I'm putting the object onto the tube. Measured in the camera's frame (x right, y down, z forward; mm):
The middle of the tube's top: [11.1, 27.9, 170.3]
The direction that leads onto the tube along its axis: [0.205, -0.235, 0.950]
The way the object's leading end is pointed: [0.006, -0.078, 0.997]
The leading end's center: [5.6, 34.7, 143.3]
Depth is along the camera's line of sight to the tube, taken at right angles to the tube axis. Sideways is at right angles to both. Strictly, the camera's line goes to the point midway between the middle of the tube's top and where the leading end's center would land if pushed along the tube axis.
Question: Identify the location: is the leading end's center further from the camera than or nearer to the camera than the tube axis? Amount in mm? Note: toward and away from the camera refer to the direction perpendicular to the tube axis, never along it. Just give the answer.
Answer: 0.0 mm

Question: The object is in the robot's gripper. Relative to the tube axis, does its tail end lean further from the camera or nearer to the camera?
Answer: nearer

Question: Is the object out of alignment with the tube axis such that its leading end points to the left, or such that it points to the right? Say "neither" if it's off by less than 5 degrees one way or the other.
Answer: left
